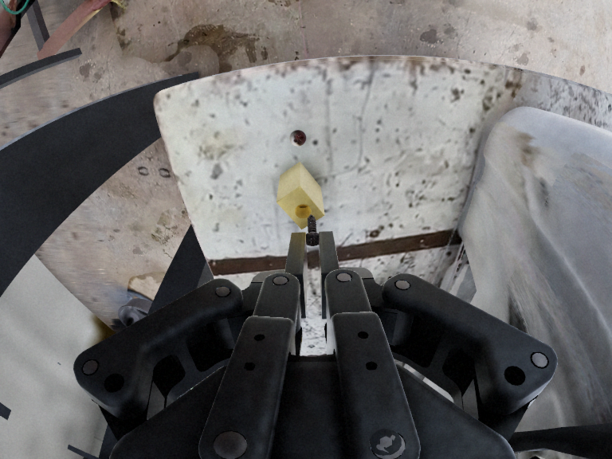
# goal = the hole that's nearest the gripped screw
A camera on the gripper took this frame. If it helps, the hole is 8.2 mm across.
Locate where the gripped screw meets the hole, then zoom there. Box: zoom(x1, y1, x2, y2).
zoom(250, 160, 350, 260)
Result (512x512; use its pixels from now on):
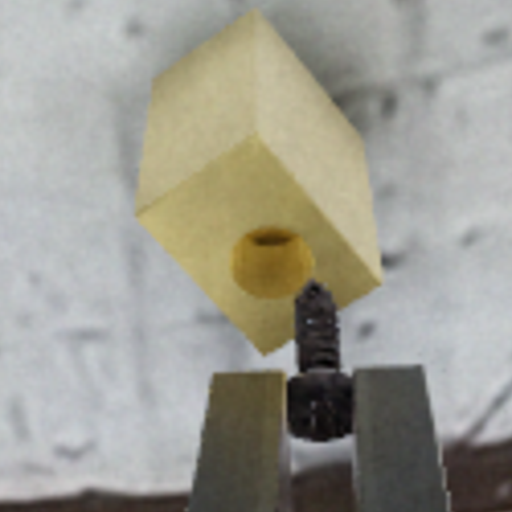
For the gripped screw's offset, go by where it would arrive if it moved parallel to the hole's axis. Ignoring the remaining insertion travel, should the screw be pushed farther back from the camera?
No.
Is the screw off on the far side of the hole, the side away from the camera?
Yes
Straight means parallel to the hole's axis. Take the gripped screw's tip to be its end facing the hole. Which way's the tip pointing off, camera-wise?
Toward the camera.
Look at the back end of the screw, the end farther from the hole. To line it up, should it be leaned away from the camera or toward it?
Toward it
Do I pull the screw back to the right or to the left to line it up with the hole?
left
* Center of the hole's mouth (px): (271, 263)
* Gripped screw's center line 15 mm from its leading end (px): (319, 407)
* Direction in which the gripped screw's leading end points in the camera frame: [-0.03, -0.80, 0.60]
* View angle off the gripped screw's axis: 50°
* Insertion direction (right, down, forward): [-0.02, -0.58, 0.82]
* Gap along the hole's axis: 1.4 mm
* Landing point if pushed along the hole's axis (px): (312, 274)
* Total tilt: 17°
